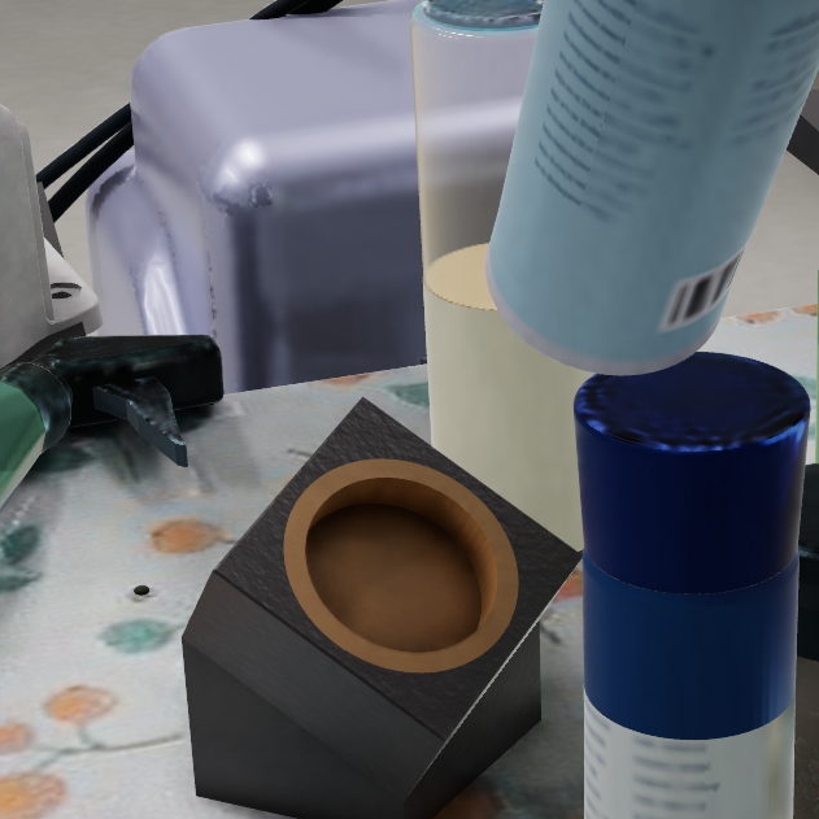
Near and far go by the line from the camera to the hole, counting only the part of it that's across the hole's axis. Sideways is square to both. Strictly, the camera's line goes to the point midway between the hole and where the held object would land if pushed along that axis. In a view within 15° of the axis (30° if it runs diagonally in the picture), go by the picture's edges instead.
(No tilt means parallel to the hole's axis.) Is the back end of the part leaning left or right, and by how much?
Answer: Left, 9.2°
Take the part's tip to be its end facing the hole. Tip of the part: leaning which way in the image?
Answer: Right
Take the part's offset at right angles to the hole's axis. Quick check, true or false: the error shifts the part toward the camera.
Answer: True
